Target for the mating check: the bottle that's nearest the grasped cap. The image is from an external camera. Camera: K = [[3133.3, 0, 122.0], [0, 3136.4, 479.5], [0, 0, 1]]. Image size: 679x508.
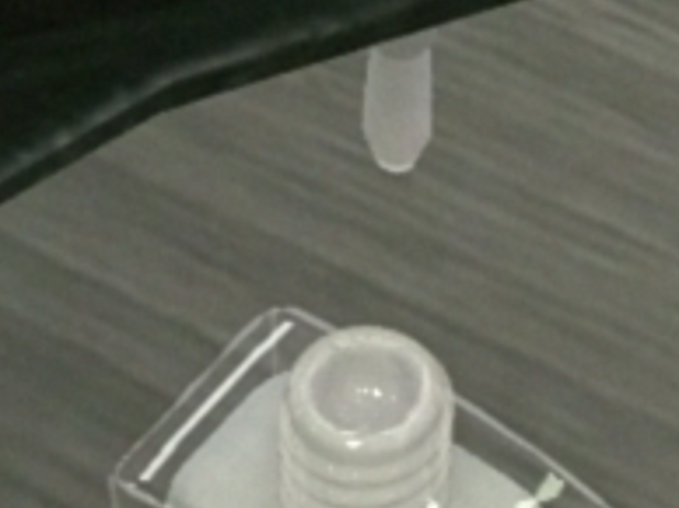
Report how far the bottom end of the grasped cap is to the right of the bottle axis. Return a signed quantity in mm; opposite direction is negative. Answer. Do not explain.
2

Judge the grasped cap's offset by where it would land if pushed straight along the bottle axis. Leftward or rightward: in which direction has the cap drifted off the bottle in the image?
Rightward

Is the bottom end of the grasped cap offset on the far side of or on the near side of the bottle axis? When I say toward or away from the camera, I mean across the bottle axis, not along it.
Far side

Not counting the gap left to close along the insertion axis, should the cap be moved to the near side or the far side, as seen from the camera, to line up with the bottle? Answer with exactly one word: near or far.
near

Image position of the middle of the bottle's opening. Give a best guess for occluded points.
(366, 385)

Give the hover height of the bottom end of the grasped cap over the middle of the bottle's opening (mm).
18

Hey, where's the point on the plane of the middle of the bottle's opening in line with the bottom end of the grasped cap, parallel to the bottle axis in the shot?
(390, 332)
